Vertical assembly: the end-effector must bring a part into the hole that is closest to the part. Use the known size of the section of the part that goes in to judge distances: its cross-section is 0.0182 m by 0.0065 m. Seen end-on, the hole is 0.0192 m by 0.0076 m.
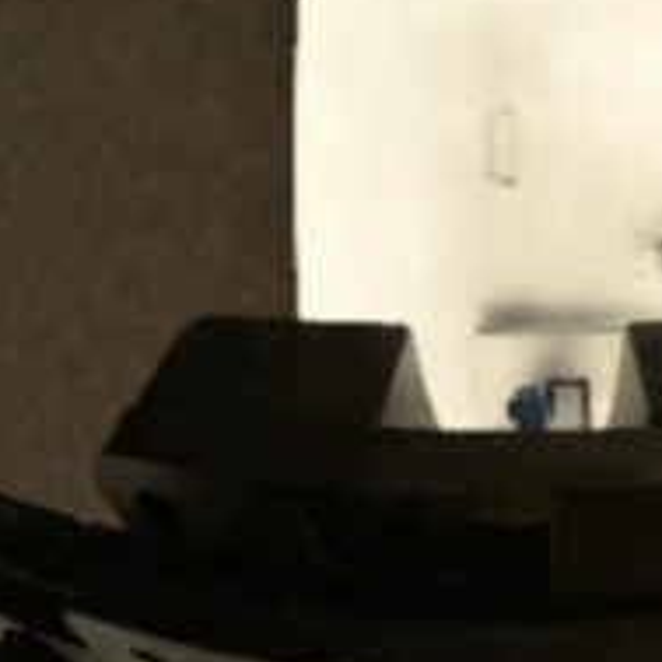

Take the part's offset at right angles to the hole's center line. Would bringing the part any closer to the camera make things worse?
Yes

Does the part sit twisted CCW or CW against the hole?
It sits twisted 9.4° CCW.

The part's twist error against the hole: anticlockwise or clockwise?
The twist error is anticlockwise.

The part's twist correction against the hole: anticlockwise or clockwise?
The twist correction is clockwise.

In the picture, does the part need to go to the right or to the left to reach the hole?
It needs to go to the right.

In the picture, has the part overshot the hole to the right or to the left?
It has overshot to the left.

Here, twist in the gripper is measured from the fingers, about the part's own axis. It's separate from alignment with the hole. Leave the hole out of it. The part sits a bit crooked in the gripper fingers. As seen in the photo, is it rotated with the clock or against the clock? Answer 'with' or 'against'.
against
